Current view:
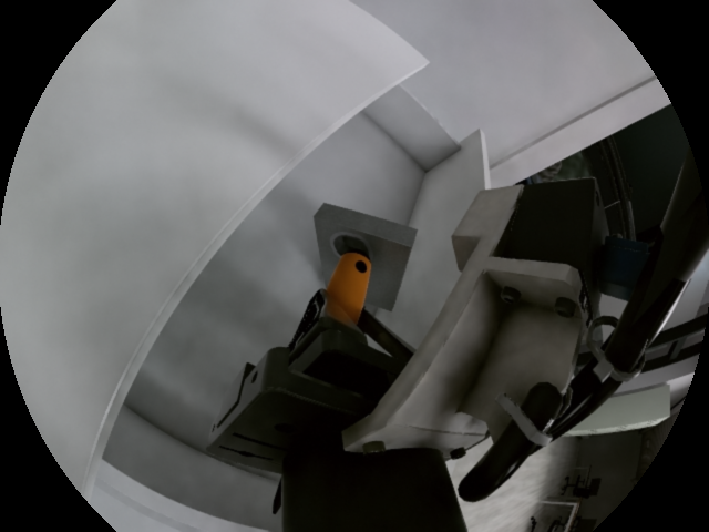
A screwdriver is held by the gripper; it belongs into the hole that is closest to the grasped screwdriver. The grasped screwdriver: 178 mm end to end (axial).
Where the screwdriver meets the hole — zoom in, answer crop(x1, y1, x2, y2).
crop(310, 210, 430, 330)
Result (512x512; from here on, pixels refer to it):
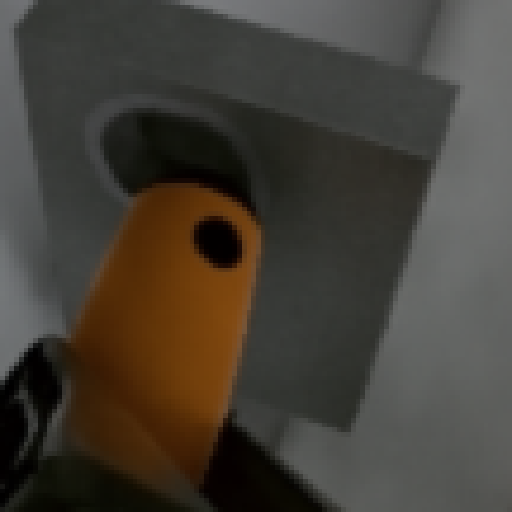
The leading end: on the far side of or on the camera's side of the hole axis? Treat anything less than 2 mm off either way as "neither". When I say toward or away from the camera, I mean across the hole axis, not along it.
camera's side
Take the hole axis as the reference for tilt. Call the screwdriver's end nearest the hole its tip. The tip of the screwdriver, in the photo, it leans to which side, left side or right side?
left
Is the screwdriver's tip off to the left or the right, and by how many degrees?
The left, 7.2°
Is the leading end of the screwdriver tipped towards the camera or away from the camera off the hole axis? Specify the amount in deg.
away, 2.2 degrees
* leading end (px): (204, 197)
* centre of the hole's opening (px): (174, 167)
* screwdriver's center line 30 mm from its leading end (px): (156, 344)
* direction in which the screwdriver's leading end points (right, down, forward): [0.26, -0.79, 0.56]
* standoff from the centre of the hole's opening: 5.6 mm
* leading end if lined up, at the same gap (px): (162, 190)
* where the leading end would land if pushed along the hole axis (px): (216, 174)
